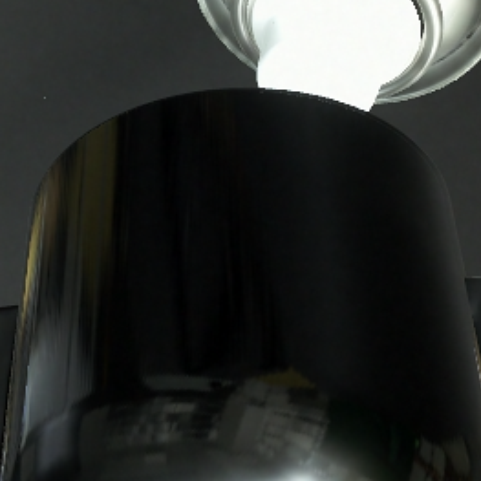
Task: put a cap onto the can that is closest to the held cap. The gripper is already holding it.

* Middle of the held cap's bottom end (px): (238, 238)
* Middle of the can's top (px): (314, 88)
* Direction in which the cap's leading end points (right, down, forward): [0.01, -0.72, 0.70]
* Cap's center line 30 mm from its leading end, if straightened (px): (171, 452)

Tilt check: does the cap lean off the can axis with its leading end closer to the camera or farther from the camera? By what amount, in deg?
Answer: Farther, 3.4 degrees

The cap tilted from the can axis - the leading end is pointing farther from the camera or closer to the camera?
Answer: Farther

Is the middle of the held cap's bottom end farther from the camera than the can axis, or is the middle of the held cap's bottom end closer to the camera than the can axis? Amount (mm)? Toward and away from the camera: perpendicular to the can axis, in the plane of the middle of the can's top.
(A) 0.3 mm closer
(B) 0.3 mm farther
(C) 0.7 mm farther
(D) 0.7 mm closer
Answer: C

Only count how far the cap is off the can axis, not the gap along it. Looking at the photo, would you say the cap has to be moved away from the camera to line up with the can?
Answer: No

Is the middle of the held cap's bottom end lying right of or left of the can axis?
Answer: Left

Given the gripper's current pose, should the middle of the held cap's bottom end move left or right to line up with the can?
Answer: Right

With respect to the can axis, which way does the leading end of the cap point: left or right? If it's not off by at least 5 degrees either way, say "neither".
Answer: Left
